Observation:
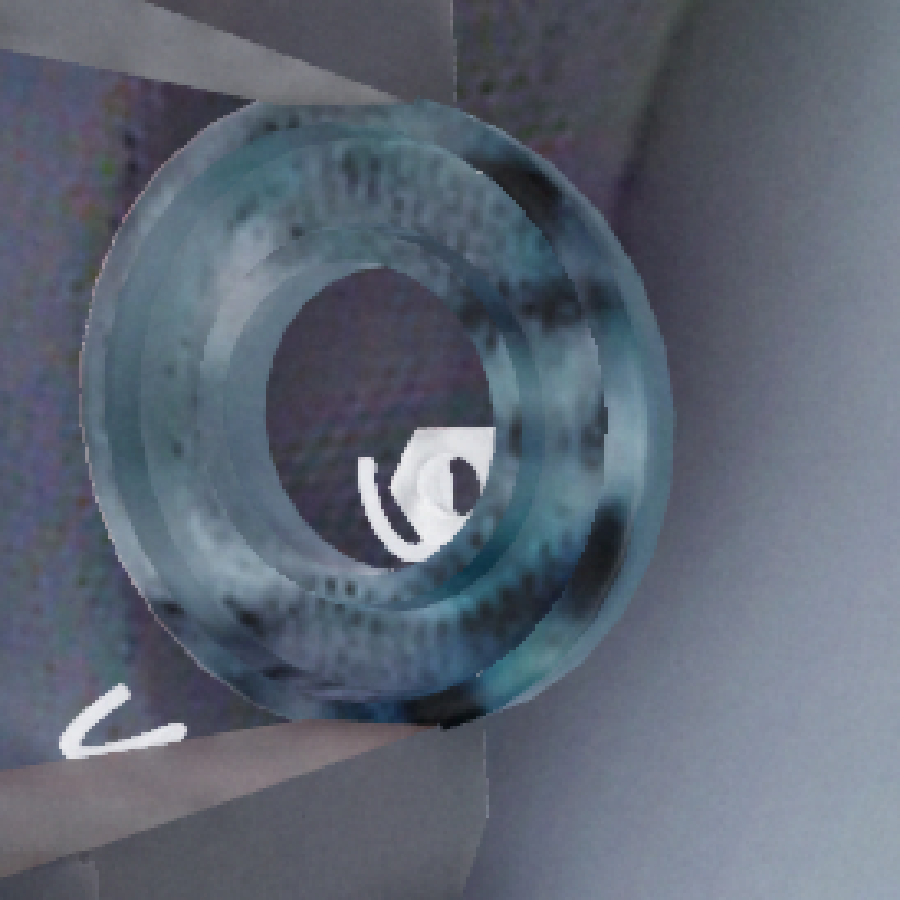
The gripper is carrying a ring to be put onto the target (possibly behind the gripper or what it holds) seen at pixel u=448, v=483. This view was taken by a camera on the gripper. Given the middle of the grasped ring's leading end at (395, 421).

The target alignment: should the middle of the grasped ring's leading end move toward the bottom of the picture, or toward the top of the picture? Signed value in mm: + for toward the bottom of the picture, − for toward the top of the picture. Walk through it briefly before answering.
Leading end at (395, 421), target at (448, 483)
Gap along the axis ≈ 4.7 mm
Pushed straight on, it lands at (421, 422)
Its miss has a component of 61.1 px toward the top of the picture
Scale that way ≈ 12.93 px/mm
Offset = 61.1 / 12.93 = 4.7 mm
Answer: 4.7

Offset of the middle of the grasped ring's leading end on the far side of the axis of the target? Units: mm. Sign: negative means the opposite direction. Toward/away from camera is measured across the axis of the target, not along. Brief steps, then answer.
Leading end at (395, 421), target at (448, 483)
Gap along the axis ≈ 4.7 mm
Pushed straight on, it lands at (421, 422)
Its miss has a component of 23.8 px to the far side
Scale that way ≈ 12.3 px/mm
Offset = 23.8 / 12.3 = 1.9 mm
Answer: 1.9

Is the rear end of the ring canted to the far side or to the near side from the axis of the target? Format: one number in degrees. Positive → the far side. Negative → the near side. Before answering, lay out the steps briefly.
If it were straight, the ring would be seen about 24° from end-on
It's seen about 33° from end-on
Its rear end leans 33 - 24 = 9° to the far side, so its leading end points to the near side
Answer: 9
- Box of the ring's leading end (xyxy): [131, 102, 675, 724]
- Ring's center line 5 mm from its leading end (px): (356, 419)
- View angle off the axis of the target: 23°
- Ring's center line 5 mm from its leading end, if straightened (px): (366, 419)
